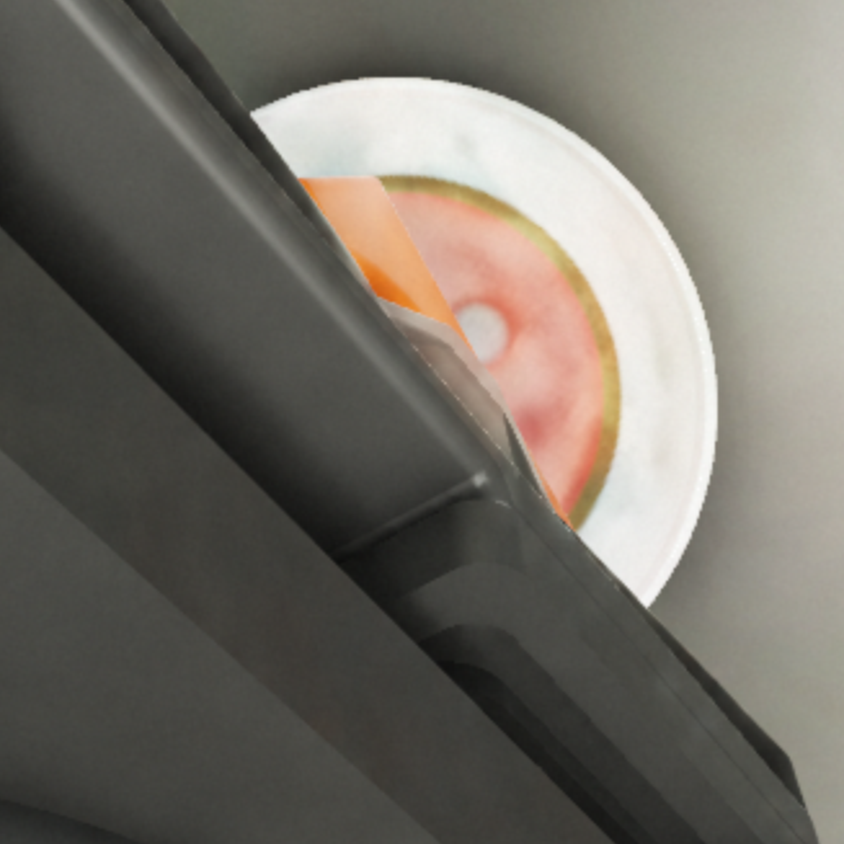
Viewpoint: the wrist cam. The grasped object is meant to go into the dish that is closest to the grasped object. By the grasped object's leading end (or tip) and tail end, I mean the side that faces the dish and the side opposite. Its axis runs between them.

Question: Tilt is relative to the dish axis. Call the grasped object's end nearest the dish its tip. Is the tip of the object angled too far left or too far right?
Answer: Too far right
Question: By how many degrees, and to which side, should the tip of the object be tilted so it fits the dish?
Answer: 4.3° to the left
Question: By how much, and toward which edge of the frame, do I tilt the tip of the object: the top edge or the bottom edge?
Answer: 3.7° toward the bottom edge
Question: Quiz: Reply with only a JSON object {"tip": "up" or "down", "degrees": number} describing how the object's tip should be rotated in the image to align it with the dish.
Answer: {"tip": "down", "degrees": 3.7}
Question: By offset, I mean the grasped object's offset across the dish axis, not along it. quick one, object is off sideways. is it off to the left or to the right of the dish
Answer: to the right
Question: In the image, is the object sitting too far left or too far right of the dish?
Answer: Right
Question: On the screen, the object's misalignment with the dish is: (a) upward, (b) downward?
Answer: (b) downward
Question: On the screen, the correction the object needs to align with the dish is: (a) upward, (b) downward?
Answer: (a) upward
